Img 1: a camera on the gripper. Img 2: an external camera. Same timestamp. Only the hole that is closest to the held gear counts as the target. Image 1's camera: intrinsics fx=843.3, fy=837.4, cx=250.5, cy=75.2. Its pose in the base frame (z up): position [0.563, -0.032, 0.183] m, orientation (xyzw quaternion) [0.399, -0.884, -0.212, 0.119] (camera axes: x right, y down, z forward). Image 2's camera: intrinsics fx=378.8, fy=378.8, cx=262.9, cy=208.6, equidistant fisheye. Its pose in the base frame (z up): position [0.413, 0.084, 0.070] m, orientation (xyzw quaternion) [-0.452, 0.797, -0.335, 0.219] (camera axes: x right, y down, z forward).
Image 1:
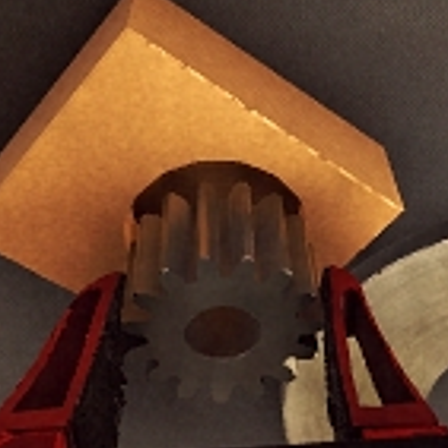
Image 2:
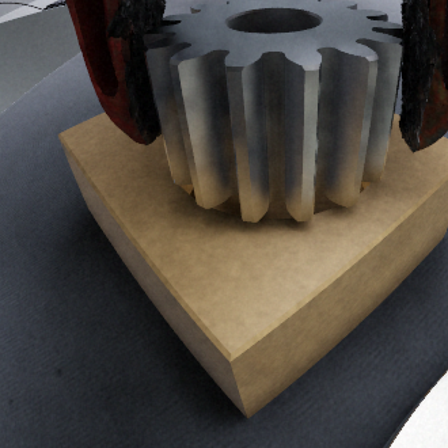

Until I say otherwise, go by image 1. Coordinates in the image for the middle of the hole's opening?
(216, 236)
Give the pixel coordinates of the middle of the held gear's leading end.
(221, 252)
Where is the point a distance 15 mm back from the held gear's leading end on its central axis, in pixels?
(222, 298)
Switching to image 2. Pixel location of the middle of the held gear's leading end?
(277, 146)
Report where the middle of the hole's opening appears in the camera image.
(275, 145)
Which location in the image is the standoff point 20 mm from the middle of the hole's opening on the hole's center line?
(272, 53)
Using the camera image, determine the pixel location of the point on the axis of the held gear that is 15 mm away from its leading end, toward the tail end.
(275, 75)
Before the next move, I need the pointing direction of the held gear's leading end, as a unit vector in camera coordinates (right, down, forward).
[0.04, 0.72, 0.70]
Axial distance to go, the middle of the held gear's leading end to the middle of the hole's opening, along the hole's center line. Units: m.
0.0021 m
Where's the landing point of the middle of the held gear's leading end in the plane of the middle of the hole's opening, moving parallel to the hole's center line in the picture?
(277, 154)
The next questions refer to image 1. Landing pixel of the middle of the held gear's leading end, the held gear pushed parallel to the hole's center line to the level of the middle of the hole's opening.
(220, 246)
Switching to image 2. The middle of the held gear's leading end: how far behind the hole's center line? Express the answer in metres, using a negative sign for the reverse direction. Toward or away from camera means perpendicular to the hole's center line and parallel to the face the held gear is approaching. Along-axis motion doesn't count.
-0.0032
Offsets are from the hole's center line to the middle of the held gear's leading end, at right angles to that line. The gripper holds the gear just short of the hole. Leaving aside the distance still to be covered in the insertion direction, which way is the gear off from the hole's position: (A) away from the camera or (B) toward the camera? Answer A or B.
B
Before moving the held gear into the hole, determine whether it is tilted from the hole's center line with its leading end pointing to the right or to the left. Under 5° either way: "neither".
neither
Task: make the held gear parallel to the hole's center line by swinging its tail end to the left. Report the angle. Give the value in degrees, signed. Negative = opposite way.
0
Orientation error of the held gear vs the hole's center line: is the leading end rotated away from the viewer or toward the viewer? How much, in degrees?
1° away
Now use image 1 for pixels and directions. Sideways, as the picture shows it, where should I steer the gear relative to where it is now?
Further left
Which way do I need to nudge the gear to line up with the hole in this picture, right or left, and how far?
Left, 0.9 mm
